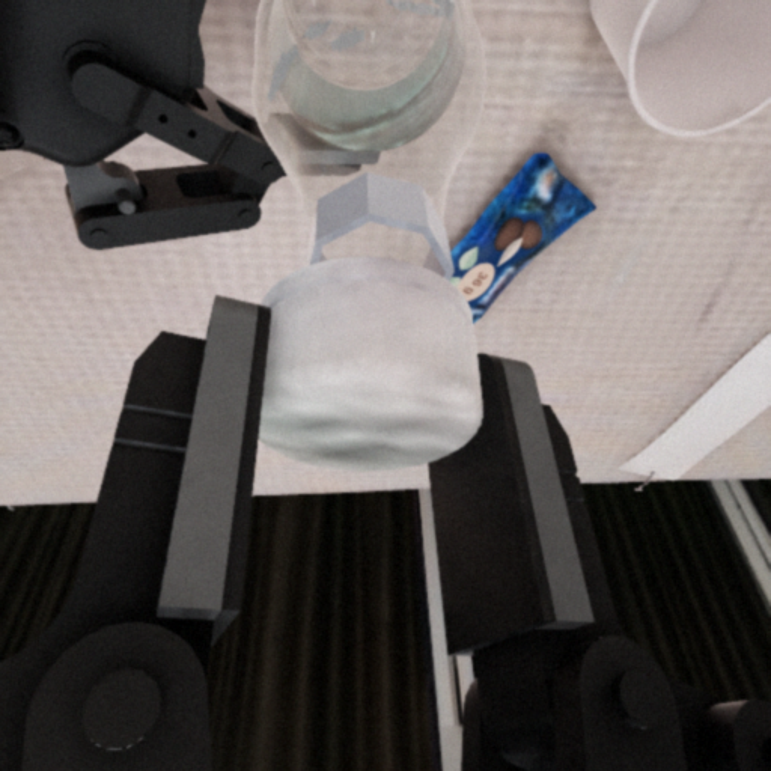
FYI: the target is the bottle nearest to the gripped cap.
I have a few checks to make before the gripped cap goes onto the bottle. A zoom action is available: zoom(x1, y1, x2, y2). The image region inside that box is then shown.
zoom(180, 20, 630, 470)
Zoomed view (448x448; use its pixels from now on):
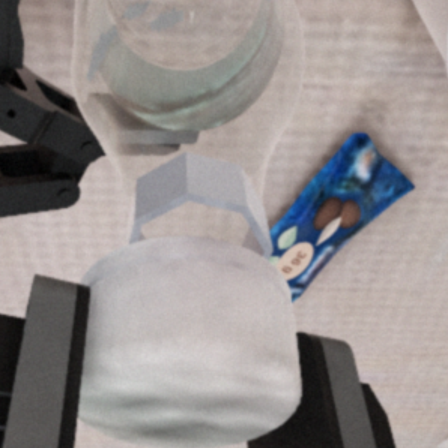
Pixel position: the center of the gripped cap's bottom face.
(184, 307)
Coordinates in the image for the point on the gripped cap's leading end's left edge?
(79, 308)
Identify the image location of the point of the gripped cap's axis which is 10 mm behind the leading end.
(184, 366)
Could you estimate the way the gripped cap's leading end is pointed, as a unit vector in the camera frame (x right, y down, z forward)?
[-0.01, -0.87, 0.49]
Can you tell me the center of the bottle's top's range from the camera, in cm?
10.0 cm
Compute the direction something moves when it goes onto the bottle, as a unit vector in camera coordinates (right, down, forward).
[-0.04, -0.74, 0.67]
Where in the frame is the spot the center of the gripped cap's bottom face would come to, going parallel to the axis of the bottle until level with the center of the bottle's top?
(183, 239)
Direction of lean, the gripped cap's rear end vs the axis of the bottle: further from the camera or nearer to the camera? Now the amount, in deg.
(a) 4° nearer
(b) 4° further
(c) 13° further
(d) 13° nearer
c
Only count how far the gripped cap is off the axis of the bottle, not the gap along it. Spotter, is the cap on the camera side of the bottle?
Yes
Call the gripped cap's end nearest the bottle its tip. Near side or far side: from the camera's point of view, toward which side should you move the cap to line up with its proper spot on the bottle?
Far side
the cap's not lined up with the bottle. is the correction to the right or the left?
to the right
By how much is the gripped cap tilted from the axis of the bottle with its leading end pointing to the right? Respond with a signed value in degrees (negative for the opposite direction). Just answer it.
2
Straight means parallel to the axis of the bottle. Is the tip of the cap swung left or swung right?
It's swung right.
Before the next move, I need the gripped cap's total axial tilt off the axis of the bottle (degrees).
13
